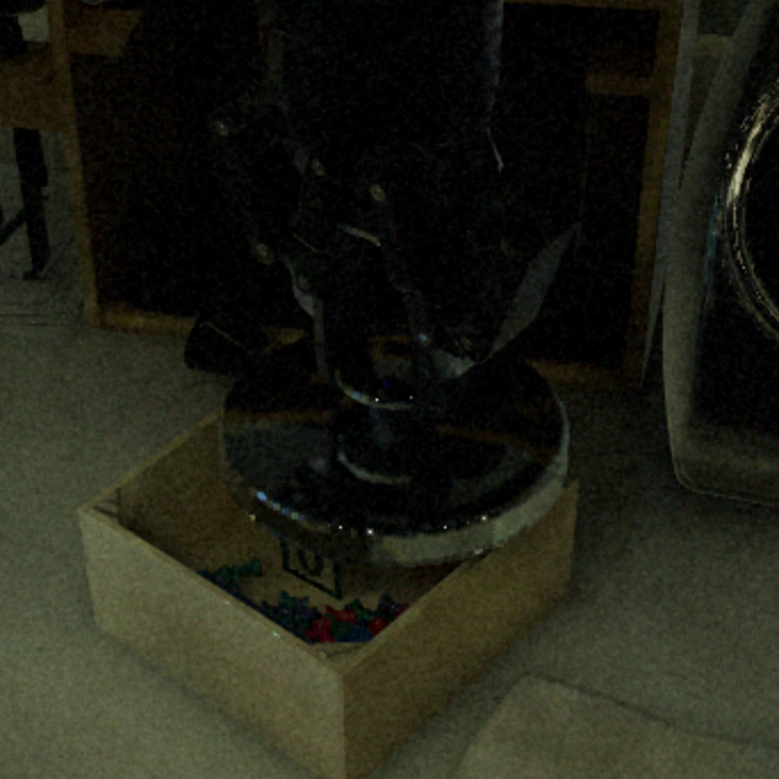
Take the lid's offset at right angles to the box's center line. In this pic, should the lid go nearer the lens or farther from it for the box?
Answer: Nearer

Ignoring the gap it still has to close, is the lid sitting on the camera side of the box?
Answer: No

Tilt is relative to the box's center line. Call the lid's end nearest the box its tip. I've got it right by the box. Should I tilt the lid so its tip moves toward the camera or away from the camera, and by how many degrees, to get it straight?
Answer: Tip away from the camera, 2.9°

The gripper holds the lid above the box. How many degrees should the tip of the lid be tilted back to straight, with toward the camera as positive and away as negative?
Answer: -2.9°

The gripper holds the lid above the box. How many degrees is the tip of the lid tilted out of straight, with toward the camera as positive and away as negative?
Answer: +2.9°

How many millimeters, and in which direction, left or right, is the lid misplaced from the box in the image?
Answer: 24.3 mm, right
